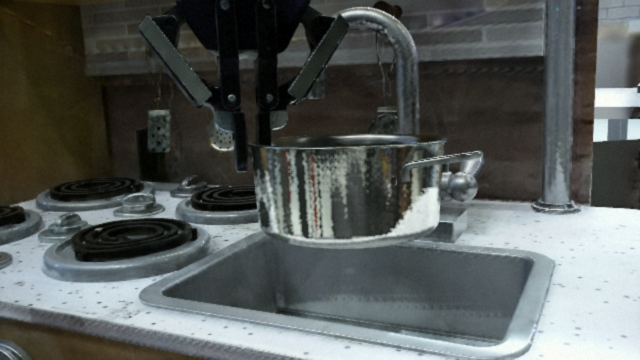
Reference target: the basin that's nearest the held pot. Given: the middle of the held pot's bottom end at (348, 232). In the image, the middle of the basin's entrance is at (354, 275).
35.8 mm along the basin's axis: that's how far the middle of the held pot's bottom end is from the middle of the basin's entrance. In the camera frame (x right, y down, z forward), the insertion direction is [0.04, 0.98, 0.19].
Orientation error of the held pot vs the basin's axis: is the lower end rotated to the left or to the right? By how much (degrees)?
1° left
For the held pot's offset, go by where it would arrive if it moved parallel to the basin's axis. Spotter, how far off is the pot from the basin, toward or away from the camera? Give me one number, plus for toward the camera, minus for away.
+16.1 mm
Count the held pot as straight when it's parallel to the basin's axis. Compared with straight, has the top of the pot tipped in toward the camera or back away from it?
It has tipped 4 degrees back away from the camera.
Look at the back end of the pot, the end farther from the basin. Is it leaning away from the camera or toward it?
Away
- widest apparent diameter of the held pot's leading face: 158 px
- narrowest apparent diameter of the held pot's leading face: 33 px
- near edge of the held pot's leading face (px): (349, 251)
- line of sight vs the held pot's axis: 78°
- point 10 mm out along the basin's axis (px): (353, 261)
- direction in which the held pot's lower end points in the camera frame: [0.03, 0.99, 0.12]
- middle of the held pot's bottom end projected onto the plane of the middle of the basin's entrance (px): (350, 283)
